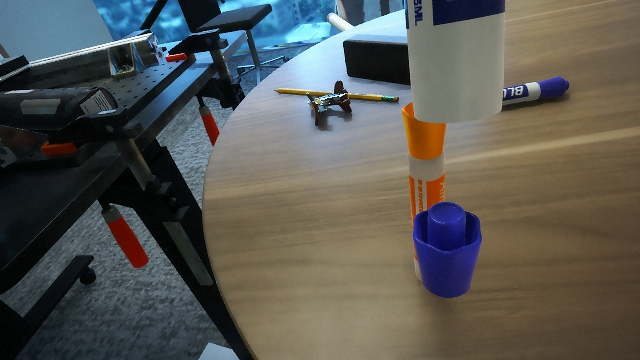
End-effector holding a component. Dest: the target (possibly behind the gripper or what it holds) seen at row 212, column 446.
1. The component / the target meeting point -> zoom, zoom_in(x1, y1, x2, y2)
zoom_in(280, 0, 610, 330)
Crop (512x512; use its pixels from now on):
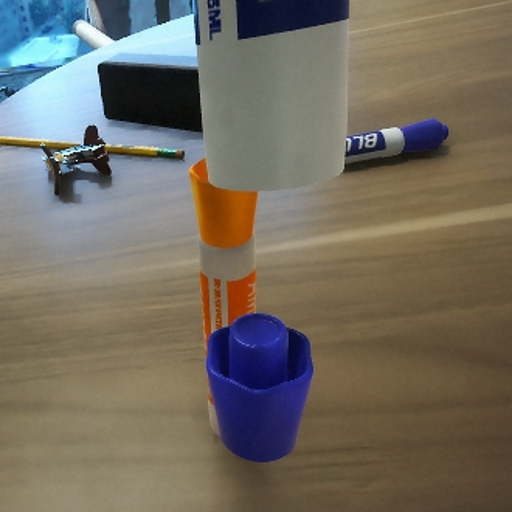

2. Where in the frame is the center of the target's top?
(258, 329)

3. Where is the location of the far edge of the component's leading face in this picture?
(273, 159)

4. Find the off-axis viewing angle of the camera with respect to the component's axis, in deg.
76

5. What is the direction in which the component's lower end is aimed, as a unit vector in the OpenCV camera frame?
[0.17, 0.91, 0.37]

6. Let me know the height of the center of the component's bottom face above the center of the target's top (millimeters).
33.9

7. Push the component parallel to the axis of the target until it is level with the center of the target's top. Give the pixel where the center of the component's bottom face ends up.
(268, 353)

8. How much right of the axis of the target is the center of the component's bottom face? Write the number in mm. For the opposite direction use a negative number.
1.8

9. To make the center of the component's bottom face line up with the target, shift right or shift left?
Left

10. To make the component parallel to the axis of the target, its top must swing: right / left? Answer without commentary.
Right

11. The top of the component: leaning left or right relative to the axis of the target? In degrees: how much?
3° left

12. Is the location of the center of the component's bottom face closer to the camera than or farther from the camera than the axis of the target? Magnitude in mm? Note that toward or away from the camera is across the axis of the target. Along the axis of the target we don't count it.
5.7 mm closer

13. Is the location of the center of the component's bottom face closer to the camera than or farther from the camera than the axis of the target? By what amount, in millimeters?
5.7 mm closer

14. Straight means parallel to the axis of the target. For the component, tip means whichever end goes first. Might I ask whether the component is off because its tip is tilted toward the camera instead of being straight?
Yes

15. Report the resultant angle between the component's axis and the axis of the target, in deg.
14
